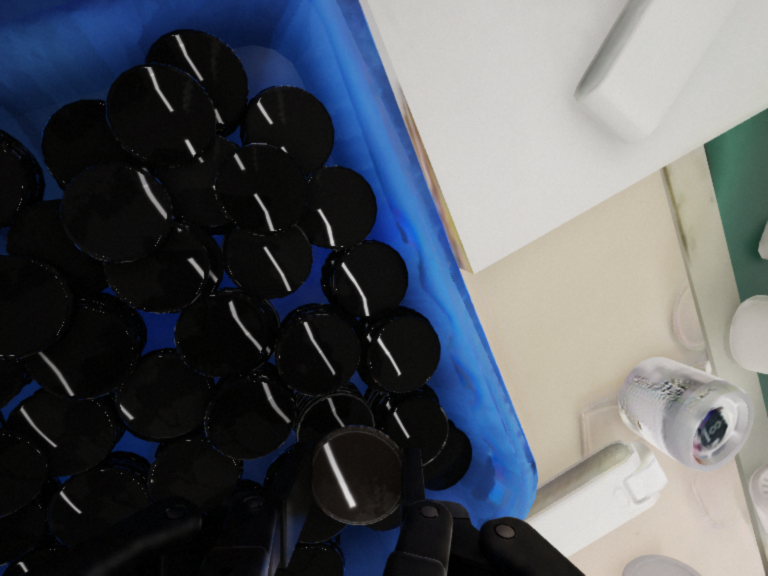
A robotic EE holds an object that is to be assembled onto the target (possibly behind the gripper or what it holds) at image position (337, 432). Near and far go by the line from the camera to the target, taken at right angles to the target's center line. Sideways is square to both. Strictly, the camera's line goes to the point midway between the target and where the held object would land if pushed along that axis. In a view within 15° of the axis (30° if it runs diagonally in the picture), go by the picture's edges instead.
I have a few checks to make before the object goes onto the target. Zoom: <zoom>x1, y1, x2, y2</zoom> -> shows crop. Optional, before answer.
<zoom>240, 330, 470, 560</zoom>
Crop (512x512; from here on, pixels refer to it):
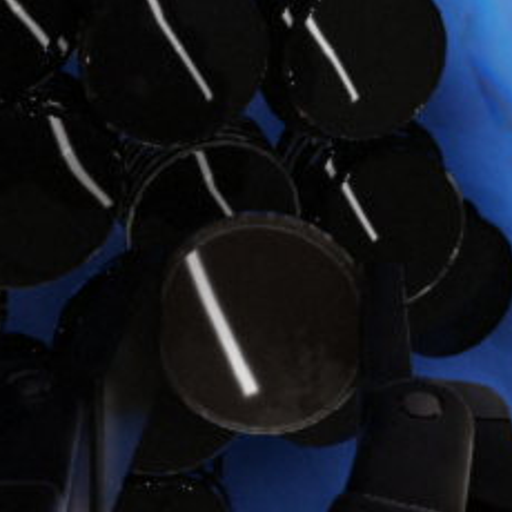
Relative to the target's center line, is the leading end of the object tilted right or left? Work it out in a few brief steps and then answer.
Leading end at (262, 317)
10 mm back along its center line: (254, 349)
If it were straight, that would be at (279, 353)
The difference has a component of 20.9 px left
At about 6.67 px/mm, that's 20.9 / 6.67 = 3.1 mm
Its rear end leans asin(3.1 / 10) = 18° that way, so its leading end points right
Answer: right
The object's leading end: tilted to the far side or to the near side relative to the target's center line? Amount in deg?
14° to the far side
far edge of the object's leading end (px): (300, 419)
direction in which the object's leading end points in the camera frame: [0.06, -0.05, 1.00]
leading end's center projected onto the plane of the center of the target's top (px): (216, 221)
